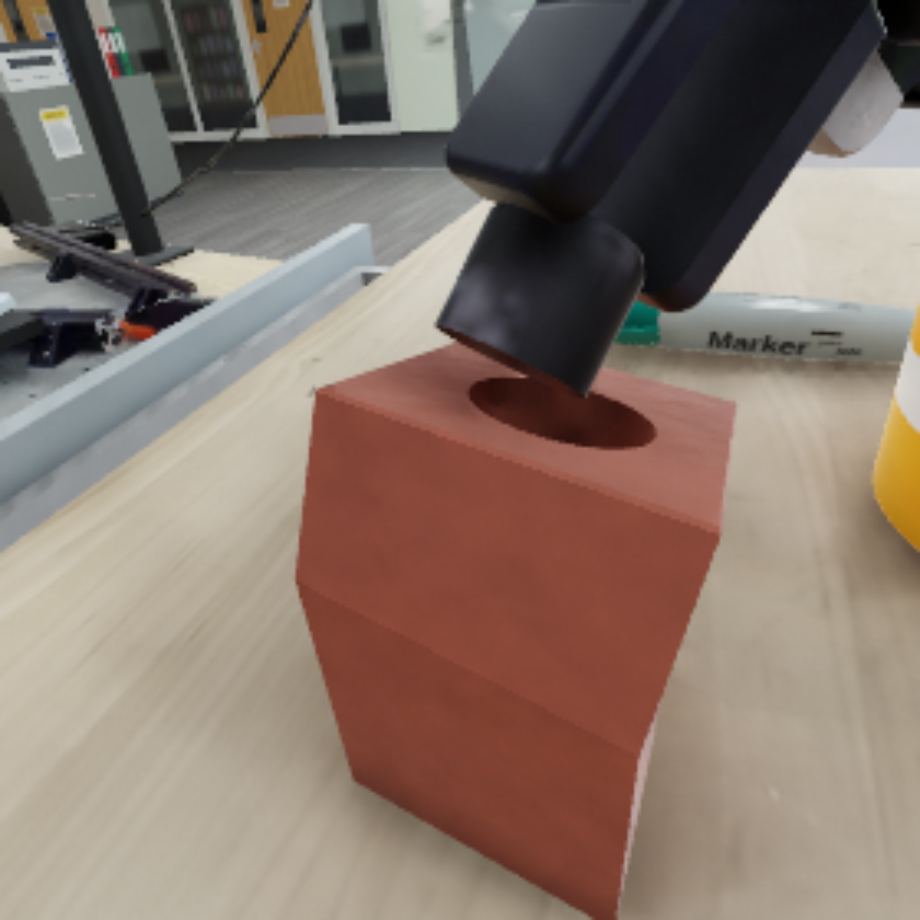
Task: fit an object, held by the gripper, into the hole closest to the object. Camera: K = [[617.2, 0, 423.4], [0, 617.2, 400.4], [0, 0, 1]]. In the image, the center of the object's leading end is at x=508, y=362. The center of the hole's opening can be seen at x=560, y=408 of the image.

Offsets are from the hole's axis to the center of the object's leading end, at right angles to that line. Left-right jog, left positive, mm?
-7.4 mm
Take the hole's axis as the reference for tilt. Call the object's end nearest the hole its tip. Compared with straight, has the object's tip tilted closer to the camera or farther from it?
Closer to the camera.
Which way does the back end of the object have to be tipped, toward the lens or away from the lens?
Toward the lens
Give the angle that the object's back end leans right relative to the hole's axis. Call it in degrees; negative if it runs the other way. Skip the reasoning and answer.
13
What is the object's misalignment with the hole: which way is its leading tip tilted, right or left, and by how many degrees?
Left, 13 degrees
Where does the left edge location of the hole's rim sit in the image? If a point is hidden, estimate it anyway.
x=467, y=387
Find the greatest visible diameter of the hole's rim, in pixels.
194 px
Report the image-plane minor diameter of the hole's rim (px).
58 px
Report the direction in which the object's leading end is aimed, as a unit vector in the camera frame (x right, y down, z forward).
[-0.44, 0.90, 0.04]
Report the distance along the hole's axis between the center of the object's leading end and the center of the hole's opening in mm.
5.0 mm
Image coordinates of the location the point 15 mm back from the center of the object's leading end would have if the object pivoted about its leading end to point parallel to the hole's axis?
x=535, y=235
